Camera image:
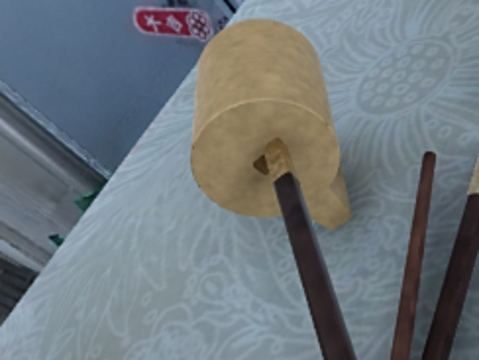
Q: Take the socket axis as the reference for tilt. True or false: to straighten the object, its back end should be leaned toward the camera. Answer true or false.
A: false

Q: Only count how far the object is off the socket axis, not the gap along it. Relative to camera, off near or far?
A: Near

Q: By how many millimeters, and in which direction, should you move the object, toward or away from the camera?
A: 8.9 mm away from the camera

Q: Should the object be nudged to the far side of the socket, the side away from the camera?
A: Yes

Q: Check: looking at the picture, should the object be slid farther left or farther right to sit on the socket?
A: Farther left

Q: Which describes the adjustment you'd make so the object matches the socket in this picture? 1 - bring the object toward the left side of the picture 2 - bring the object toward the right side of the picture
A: 1

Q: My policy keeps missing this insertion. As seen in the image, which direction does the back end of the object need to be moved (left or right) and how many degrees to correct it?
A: Left, 6 degrees
